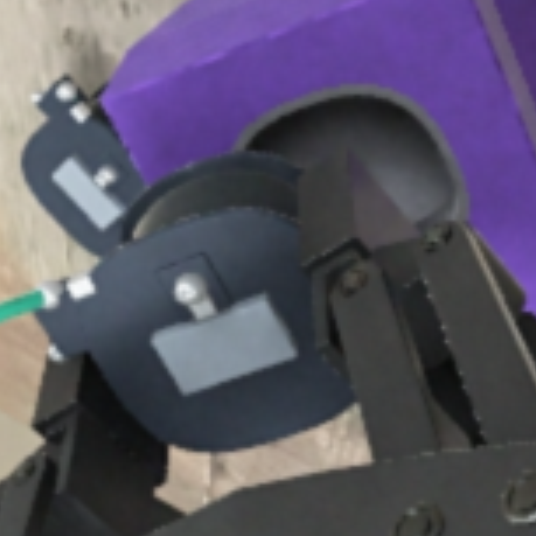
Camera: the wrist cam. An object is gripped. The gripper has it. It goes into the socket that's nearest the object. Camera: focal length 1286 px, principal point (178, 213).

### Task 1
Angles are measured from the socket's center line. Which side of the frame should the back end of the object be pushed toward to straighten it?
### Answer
Left

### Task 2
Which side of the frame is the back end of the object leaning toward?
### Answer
Right

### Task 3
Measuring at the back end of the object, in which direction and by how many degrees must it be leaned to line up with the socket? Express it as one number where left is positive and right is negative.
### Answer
+4°

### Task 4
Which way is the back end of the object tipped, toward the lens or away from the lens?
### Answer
Toward the lens

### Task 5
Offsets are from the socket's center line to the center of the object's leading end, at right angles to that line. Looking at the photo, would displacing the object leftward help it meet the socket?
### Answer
No

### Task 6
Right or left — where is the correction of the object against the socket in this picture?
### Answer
Right

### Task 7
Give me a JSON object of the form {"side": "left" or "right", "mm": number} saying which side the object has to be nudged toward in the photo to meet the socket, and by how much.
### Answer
{"side": "right", "mm": 13.7}
